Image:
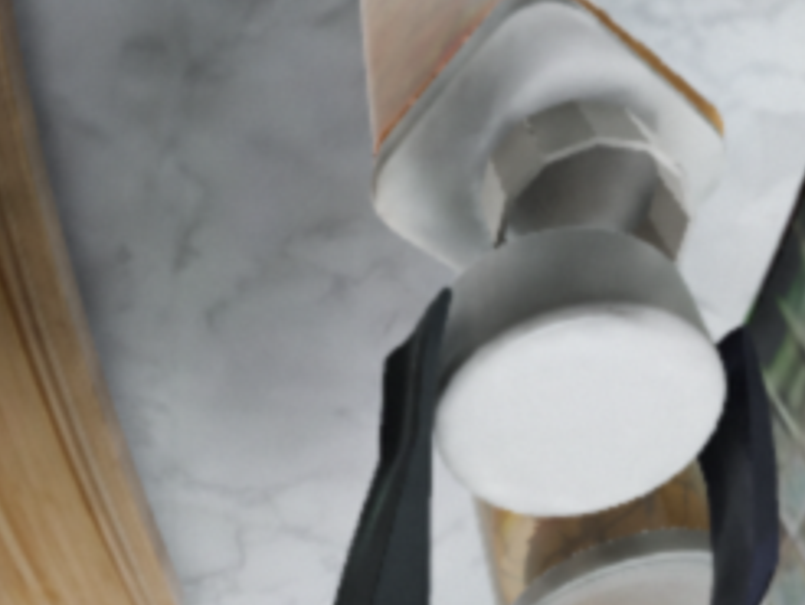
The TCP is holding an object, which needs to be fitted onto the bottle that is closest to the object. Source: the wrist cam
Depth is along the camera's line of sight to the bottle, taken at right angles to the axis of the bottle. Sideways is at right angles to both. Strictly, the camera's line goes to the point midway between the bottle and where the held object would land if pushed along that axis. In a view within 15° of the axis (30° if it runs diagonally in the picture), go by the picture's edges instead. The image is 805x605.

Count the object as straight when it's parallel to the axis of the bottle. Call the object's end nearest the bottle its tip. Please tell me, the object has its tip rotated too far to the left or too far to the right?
Too far to the right.
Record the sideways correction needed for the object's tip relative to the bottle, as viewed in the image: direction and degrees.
Left, 4°
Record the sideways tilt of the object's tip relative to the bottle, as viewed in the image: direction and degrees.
Right, 4°
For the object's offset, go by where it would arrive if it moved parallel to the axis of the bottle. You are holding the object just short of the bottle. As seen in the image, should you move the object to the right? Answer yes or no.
Yes
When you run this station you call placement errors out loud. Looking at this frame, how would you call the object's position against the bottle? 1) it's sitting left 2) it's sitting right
1
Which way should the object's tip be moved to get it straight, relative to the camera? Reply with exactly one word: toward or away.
away
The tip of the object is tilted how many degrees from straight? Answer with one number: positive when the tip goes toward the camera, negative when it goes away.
+2°
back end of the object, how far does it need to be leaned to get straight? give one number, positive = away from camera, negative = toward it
-2°
